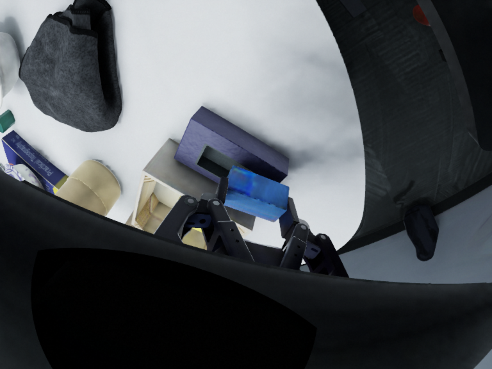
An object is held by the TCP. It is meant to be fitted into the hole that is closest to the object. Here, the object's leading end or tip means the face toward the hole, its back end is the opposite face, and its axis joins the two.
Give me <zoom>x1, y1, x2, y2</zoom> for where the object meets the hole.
<zoom>160, 110, 370, 320</zoom>
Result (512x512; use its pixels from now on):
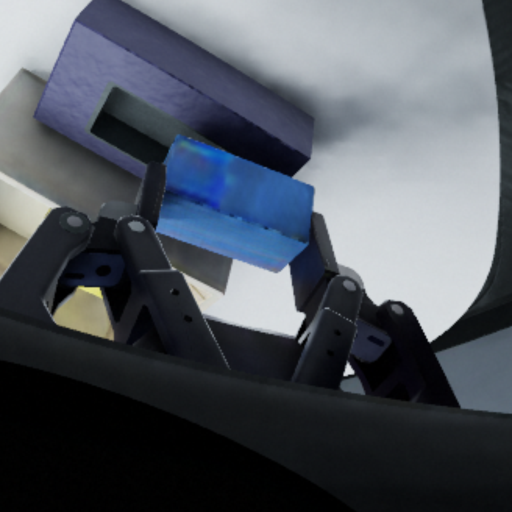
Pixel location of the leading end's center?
(235,179)
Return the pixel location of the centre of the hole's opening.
(162,144)
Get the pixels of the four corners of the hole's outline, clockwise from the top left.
(113,85), (241,159), (206,198), (88,131)
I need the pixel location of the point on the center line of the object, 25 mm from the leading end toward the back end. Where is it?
(225,230)
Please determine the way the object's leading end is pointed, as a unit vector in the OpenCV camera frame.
[0.19, -0.78, 0.60]
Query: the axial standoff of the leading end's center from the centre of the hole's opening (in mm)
8.0 mm
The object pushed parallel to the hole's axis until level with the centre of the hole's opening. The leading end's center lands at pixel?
(238,166)
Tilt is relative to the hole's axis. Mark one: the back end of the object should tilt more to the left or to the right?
left
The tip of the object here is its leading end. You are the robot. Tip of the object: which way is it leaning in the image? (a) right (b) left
b
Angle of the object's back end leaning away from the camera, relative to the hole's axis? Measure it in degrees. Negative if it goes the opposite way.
8
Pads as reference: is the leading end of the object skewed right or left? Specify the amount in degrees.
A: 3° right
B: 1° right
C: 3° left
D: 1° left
A
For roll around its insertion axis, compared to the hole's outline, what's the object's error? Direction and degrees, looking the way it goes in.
Counterclockwise 9°
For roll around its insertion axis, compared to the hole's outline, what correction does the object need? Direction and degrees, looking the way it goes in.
Clockwise 9°
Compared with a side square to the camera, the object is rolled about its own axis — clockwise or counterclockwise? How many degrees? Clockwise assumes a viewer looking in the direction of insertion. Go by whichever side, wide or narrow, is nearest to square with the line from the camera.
Clockwise, 15°
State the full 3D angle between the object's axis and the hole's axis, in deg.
9°
